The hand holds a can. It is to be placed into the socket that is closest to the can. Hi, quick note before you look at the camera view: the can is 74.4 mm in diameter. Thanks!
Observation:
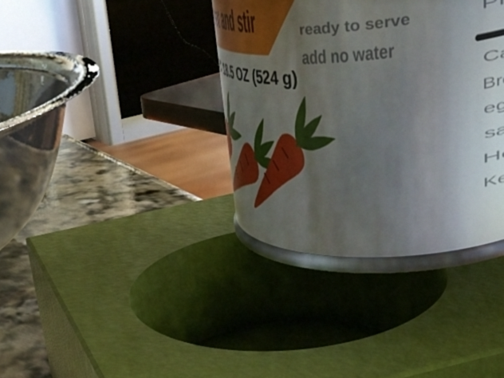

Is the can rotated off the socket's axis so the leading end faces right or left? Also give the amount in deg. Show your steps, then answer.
Leading end at [395, 211]
30 mm back along its center line: [389, 83]
If it were straight, that would be at [391, 83]
The difference has a component of 2.4 px left
At about 4.74 px/mm, that's 2.4 / 4.74 = 0.5 mm
Its top leans asin(0.5 / 30) = 1° that way, so its leading end points right
Answer: Right, 1 degree

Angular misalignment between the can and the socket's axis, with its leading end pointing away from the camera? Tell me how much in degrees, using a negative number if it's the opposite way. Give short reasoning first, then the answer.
If it were straight, the can would be seen about 70° from end-on
It's seen about 71° from end-on
Its top leans 71 - 70 = 1° away from the camera, so its leading end points toward the camera
Answer: -1

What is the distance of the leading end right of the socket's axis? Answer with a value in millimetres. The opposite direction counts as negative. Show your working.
Leading end at [395, 211], socket at [283, 279]
Gap along the axis ≈ 14.5 mm
Pushed straight in, it lands at [396, 268]
Its miss has a component of 114.0 px right
Scale that way ≈ 4.27 px/mm
Offset = 114.0 / 4.27 = 26.7 mm
Answer: 26.7
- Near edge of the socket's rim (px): [277, 351]
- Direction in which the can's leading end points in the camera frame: [0.16, 0.91, 0.39]
